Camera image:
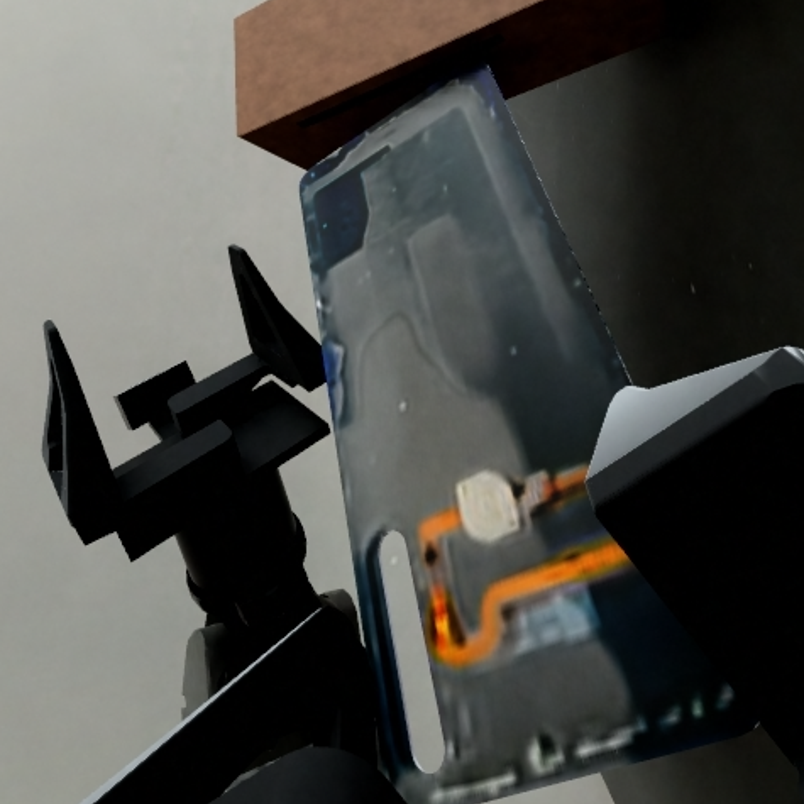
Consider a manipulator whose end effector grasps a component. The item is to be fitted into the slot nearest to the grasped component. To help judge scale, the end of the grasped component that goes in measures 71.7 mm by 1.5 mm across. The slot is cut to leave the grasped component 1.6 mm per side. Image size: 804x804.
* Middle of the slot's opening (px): [394, 85]
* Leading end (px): [384, 117]
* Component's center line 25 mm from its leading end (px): [401, 174]
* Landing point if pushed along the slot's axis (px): [380, 91]
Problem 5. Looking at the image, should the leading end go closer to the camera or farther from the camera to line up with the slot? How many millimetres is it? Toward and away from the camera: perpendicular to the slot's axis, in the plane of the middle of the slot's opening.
2.6 mm closer
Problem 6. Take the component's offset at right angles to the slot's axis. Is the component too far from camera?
Yes
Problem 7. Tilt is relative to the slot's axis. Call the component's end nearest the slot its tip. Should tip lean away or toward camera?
toward
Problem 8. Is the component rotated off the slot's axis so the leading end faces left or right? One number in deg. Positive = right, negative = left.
-7
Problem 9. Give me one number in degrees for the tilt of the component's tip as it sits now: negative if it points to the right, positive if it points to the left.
+7°
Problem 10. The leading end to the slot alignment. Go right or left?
Right
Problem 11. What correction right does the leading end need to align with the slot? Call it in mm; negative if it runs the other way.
+4.4
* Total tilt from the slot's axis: 19 degrees
